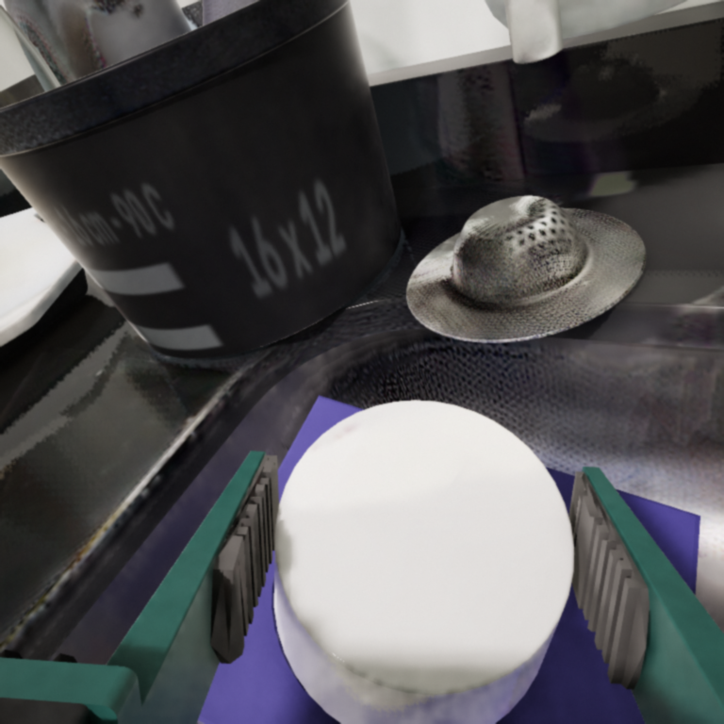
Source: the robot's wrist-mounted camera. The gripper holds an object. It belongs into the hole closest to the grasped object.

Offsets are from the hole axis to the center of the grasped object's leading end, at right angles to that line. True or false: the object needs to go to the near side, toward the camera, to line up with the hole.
False

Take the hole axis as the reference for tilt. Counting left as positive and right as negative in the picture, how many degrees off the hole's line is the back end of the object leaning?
-2.3°

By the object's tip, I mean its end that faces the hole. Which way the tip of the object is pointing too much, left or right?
It points too much to the left.

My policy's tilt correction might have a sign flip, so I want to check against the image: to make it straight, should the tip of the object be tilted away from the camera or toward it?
The tip should be tilted toward the camera.

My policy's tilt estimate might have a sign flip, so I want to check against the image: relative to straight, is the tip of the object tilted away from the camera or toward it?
The tip is tilted away from the camera.

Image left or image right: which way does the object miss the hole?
Image right
